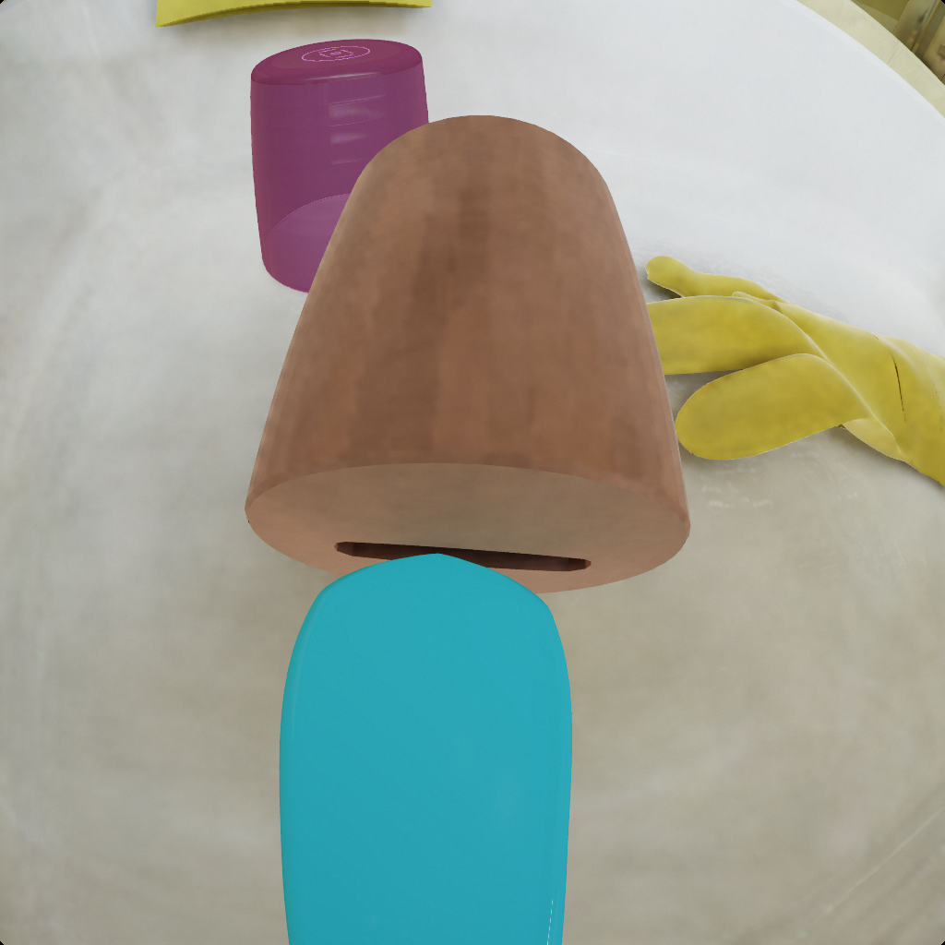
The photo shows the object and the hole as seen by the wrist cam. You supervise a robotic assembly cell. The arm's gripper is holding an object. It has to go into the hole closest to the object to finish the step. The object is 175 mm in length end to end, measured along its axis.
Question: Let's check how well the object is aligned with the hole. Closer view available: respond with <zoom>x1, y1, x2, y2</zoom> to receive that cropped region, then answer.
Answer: <zoom>140, 425, 660, 945</zoom>
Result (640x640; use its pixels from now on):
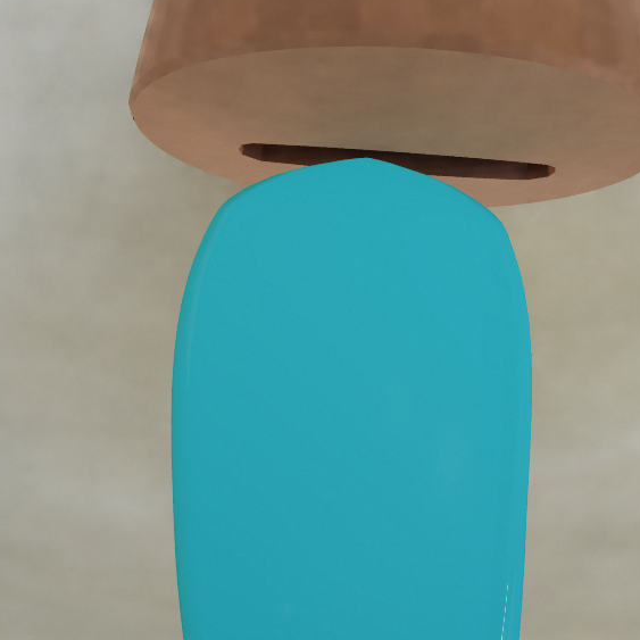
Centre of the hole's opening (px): (400, 163)
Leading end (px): (363, 170)
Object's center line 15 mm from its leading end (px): (358, 349)
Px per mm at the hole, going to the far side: 3.0
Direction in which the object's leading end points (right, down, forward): [-0.01, -0.76, 0.65]
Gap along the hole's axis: 0.9 mm
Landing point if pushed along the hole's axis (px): (364, 160)
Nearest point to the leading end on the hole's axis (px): (400, 173)
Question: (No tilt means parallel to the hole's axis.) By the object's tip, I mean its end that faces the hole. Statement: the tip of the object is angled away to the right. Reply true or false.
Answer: false
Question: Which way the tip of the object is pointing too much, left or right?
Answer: It points too much to the left.
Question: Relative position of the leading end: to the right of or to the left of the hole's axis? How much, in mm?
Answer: Left, 3.1 mm
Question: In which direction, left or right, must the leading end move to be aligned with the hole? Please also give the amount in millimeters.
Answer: Right, 3.1 mm
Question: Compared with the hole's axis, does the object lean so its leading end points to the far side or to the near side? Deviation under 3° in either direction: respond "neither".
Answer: Far side
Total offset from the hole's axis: 3.1 mm
